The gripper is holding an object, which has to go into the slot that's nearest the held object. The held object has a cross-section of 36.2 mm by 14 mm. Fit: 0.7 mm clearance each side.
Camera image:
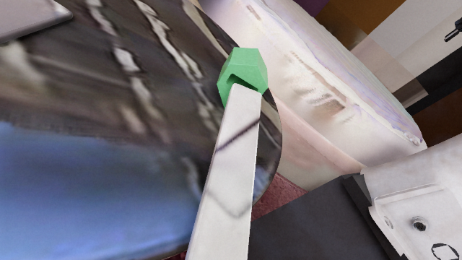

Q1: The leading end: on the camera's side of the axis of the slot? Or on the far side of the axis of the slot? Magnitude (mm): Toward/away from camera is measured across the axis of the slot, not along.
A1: Far side, 4.0 mm
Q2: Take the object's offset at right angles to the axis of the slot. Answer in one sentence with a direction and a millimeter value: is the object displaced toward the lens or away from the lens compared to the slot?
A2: It is displaced 4.0 mm away from the lens.
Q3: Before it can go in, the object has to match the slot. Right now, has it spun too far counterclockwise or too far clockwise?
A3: counterclockwise
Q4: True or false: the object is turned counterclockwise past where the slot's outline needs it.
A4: True
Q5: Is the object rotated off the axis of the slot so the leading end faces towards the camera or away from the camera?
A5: Towards
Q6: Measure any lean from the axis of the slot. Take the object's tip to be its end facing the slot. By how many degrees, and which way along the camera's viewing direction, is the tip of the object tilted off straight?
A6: 6° toward the camera
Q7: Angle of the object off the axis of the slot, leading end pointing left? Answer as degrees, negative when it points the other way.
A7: -2
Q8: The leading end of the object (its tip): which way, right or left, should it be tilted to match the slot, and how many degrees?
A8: Left, 2°
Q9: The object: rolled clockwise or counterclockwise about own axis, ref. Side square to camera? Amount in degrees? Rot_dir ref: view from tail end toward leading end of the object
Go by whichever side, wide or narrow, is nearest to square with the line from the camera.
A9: Clockwise, 15°
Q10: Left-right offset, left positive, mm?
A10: -5.4 mm
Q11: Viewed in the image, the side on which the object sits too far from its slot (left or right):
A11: Right
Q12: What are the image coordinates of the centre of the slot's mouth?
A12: (242, 86)
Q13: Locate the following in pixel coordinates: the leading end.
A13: (246, 91)
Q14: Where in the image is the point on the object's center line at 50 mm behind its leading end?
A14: (240, 121)
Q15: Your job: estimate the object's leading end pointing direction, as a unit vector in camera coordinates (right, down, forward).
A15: [0.16, -0.73, 0.67]
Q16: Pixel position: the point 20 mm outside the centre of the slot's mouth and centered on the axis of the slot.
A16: (240, 95)
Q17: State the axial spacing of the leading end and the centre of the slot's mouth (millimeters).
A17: 4.5 mm
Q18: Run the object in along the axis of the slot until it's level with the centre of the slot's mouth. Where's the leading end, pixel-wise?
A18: (246, 89)
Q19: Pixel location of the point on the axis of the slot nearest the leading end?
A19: (241, 88)
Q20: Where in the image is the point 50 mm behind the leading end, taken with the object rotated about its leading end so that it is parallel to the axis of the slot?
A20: (243, 117)
